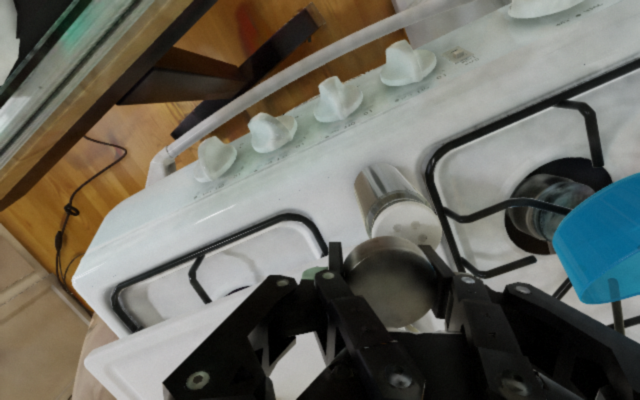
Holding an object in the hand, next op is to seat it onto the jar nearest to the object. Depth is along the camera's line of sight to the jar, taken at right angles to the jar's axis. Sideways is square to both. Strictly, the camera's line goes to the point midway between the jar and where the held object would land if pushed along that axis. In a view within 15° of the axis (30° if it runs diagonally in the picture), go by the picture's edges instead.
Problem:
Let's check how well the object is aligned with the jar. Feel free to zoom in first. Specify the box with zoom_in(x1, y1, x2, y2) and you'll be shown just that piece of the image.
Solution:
zoom_in(270, 140, 490, 360)
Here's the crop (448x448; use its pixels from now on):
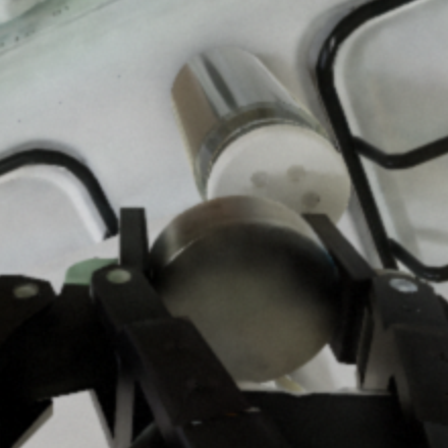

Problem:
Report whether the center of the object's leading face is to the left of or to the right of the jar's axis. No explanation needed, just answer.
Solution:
Left

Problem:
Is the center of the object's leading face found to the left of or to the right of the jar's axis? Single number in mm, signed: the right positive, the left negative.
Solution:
-19

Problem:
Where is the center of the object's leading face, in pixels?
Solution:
(233, 274)

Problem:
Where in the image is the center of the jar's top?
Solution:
(280, 197)

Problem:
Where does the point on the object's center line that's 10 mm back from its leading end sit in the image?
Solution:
(241, 298)

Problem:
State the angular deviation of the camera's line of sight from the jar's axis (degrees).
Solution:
31°

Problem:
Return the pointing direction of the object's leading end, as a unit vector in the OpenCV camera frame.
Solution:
[0.01, -0.33, 0.95]

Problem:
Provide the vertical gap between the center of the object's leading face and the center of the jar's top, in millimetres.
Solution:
25 mm

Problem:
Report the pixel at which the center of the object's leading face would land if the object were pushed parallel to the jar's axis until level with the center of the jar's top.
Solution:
(215, 222)

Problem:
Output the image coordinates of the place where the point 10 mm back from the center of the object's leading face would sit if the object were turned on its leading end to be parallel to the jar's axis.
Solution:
(241, 299)
